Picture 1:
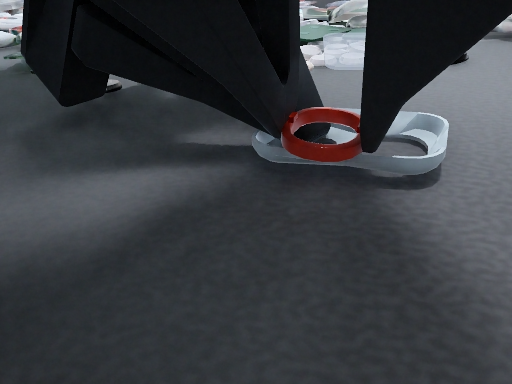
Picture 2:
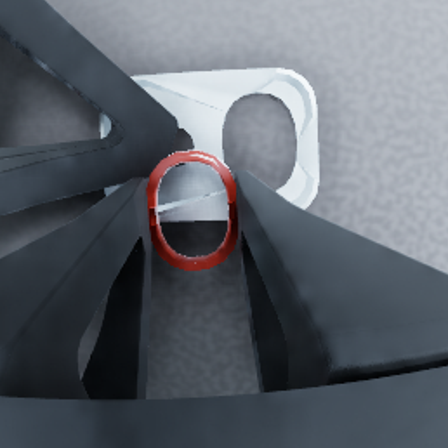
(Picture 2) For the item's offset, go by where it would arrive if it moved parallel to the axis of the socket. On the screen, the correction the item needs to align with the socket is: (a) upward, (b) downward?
(a) upward

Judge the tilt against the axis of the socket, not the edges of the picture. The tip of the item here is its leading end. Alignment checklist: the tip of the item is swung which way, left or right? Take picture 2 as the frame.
left

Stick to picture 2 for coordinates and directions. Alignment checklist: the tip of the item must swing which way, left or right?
right

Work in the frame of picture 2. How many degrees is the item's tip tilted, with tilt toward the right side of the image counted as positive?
-5°

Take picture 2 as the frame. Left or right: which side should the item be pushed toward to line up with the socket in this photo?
right
